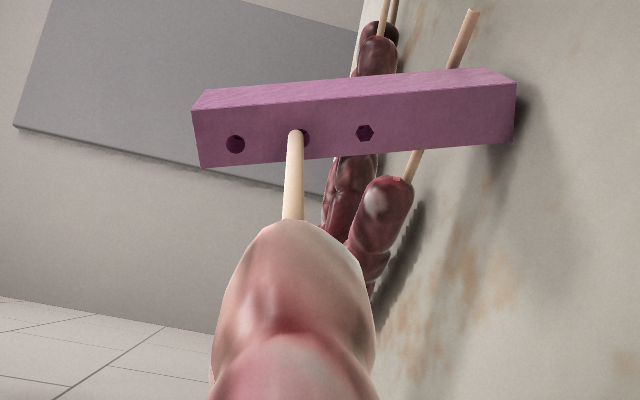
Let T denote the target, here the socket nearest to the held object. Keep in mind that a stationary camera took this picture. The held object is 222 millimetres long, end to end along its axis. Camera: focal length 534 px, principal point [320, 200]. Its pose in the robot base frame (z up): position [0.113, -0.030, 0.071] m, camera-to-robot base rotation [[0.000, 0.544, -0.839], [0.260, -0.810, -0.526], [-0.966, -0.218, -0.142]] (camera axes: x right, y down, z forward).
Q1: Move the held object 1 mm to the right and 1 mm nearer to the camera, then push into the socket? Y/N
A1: No. That move goes the wrong way. Shift the held object 1 mm to the right and 1 mm further from the camera. Then slide it straight in.
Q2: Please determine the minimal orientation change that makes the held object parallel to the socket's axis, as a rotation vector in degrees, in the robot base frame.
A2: [0, 1, 0]
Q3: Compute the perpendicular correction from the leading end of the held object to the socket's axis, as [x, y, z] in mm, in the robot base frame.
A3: [0.2, -1.0, -1.5]
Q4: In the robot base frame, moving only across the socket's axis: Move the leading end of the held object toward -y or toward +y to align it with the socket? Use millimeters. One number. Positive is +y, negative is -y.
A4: -1
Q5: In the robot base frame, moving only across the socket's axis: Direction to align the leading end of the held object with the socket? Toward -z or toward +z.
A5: -z
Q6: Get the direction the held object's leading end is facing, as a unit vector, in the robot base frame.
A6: [-0.98, -0.19, -0.01]
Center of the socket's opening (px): [300, 138]
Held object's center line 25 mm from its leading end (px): [295, 166]
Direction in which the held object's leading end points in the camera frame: [-0.04, -0.38, 0.92]
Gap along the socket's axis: 2 mm
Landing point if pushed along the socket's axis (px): [295, 134]
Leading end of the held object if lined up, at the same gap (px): [300, 141]
